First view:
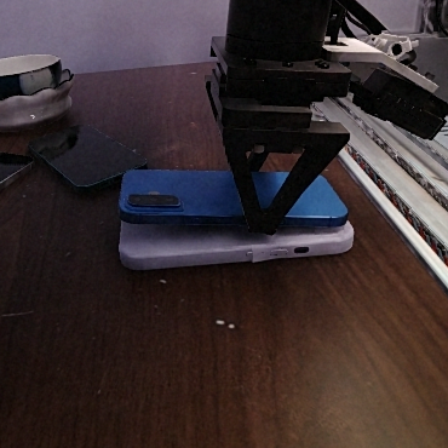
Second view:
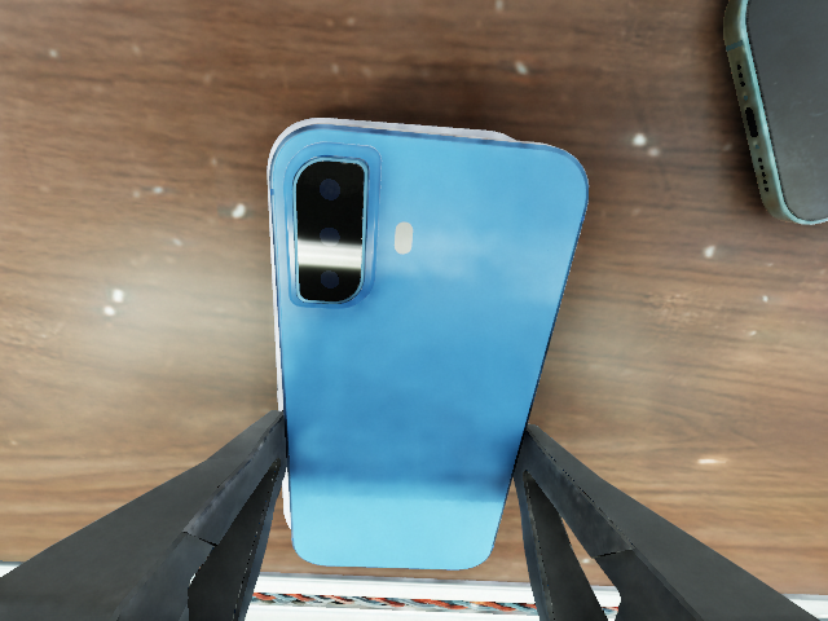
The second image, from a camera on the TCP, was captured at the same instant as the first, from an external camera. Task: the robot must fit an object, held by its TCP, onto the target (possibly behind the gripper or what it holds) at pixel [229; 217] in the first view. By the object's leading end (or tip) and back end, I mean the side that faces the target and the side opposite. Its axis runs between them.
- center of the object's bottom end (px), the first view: x=227, y=201
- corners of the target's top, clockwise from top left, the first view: x=122, y=202, x=324, y=184, x=360, y=236, x=117, y=257
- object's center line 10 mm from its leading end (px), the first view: x=229, y=187
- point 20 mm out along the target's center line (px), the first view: x=229, y=191
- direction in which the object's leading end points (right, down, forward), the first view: [-0.01, 0.89, 0.46]
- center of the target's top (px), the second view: x=392, y=378
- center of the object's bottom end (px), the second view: x=408, y=395
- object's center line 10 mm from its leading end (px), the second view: x=408, y=417
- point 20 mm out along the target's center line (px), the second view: x=389, y=414
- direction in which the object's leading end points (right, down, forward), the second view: [-0.02, -0.45, 0.89]
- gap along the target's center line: 10 mm
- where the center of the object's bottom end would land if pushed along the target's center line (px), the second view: x=408, y=377
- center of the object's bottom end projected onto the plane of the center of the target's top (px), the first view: x=228, y=214
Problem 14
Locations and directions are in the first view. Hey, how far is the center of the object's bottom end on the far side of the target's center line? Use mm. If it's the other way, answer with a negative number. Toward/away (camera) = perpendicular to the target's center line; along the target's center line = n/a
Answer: +5
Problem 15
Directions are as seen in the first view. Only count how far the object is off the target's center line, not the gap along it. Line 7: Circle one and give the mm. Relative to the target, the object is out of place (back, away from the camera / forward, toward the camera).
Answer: Back, away from the camera, 5 mm
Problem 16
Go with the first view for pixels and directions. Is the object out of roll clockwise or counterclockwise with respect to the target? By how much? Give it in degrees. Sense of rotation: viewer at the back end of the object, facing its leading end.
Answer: clockwise, 1.0°
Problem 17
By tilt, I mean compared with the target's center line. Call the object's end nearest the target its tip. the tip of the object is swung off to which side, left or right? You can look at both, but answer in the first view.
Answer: left
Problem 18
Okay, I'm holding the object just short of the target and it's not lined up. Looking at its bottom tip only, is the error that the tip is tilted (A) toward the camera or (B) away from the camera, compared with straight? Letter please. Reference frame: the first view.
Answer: A
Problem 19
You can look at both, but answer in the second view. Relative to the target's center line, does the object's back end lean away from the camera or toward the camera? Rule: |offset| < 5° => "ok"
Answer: away
